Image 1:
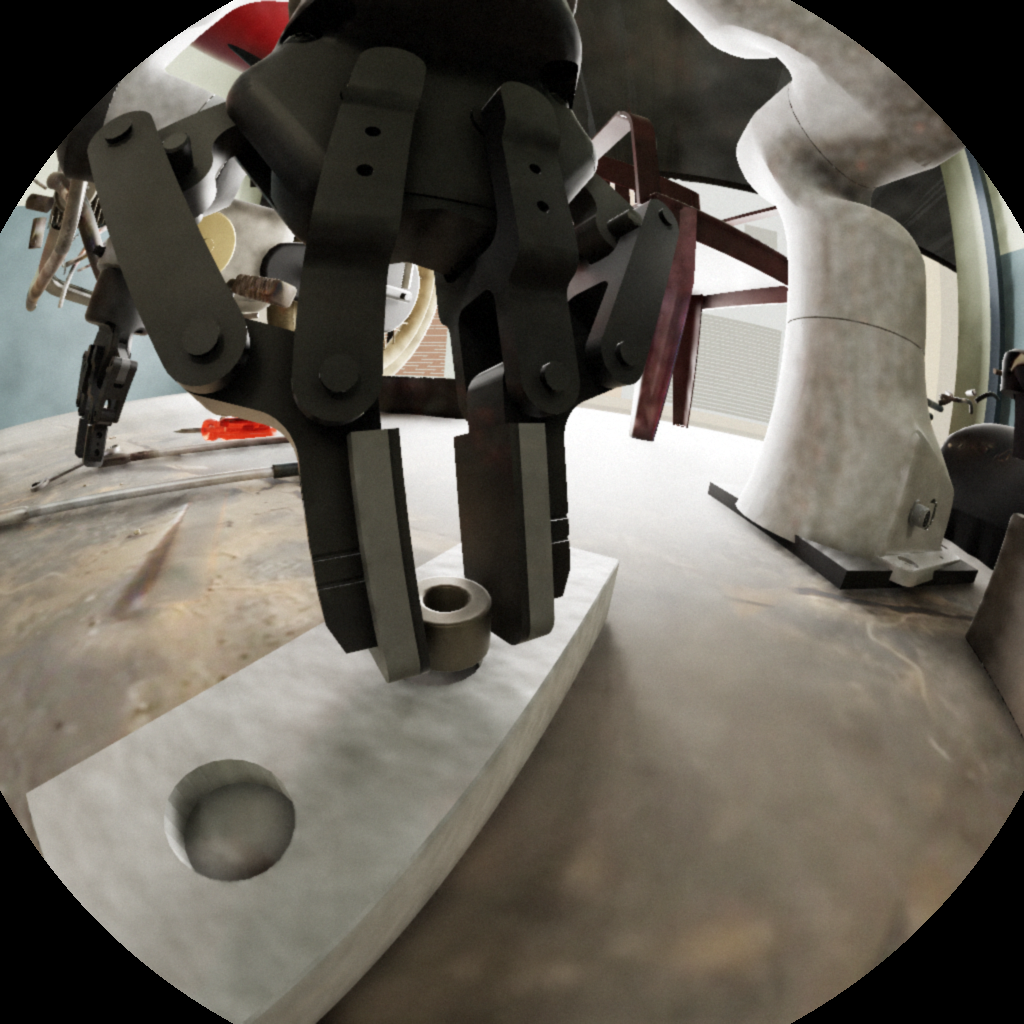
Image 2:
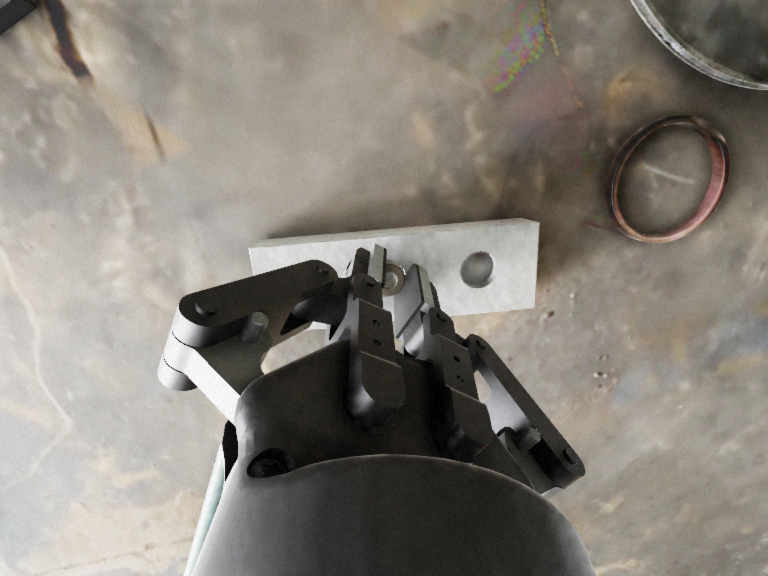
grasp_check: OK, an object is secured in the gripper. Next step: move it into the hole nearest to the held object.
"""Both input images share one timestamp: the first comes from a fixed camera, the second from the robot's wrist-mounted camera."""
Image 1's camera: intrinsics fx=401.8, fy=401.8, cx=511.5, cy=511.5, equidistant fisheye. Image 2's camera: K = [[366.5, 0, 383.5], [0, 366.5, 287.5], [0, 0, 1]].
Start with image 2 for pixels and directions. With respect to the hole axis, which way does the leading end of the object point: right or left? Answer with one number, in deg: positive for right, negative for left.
-2
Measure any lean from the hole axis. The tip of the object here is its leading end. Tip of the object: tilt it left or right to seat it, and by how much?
Right by 2°
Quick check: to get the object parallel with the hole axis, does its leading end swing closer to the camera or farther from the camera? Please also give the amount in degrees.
1 degree farther
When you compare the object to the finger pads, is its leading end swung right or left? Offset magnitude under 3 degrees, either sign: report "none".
none
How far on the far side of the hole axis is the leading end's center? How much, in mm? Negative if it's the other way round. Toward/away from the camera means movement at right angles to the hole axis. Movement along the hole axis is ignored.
-3
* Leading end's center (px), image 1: (446,643)
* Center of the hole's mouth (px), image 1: (432,650)
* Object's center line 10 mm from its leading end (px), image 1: (445,601)
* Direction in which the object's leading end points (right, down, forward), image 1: [-0.07, 0.93, 0.35]
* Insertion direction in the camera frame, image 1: [-0.09, 0.94, 0.32]
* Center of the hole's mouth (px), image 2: (386,278)
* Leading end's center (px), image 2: (385,274)
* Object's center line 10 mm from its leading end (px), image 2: (388,280)
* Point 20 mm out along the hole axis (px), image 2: (390,290)
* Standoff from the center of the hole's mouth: 3 mm
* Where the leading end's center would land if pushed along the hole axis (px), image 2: (385,273)
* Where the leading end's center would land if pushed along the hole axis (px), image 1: (446,654)
